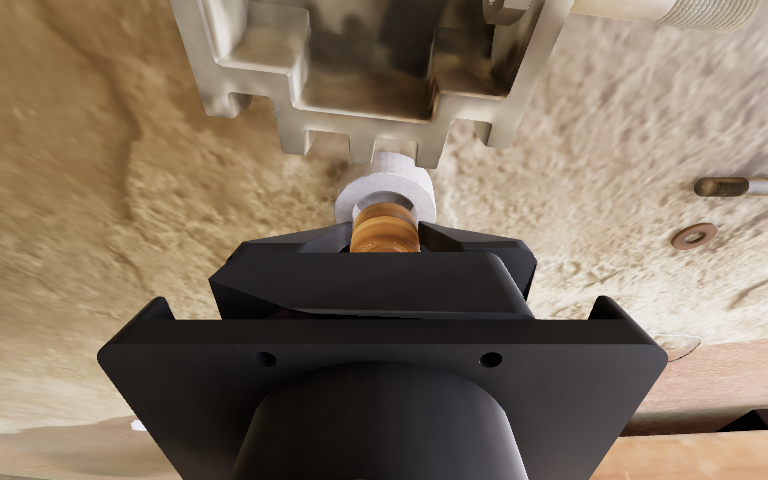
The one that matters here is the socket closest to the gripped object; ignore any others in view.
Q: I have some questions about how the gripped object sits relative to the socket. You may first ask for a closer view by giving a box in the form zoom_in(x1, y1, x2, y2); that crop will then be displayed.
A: zoom_in(320, 170, 440, 290)
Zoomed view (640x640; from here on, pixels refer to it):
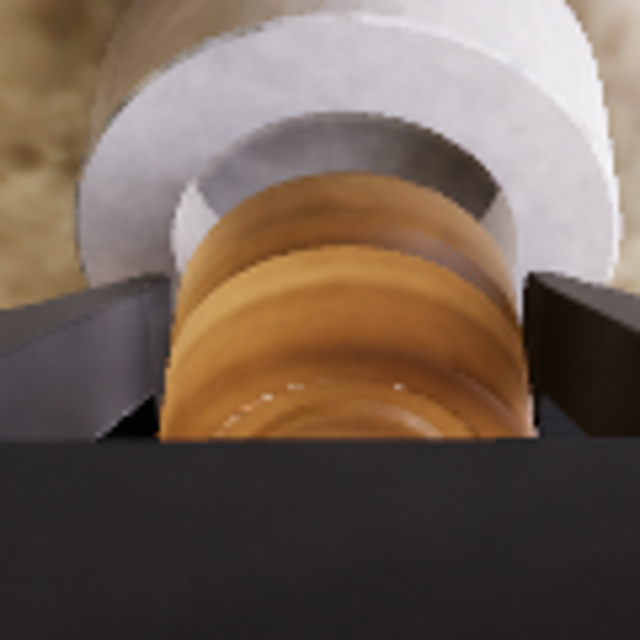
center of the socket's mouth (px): [345, 251]
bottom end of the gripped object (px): [347, 305]
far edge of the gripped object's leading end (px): [343, 427]
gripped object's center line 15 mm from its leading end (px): [347, 406]
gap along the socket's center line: 0.59 cm
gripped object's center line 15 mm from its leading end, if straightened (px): [344, 416]
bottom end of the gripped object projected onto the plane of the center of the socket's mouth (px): [348, 265]

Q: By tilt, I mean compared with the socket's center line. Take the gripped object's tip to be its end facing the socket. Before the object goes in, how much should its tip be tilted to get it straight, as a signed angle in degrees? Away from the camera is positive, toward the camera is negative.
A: -5°

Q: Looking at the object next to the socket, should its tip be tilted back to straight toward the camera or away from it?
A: Its tip should be tilted back toward the camera.

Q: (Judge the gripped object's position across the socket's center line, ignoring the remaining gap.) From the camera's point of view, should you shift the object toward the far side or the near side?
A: The near side
